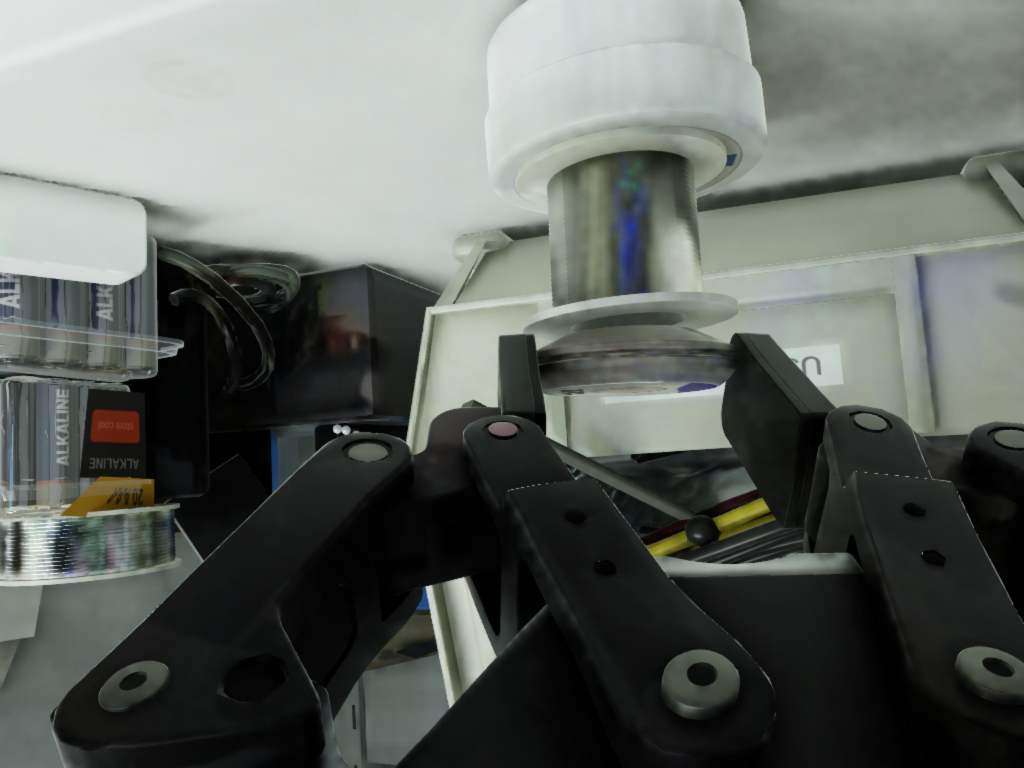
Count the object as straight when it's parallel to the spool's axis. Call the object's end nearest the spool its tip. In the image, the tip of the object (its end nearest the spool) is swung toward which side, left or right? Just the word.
right
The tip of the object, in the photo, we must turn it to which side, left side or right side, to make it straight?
left
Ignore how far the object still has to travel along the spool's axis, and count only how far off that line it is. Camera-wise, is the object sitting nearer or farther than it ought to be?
farther
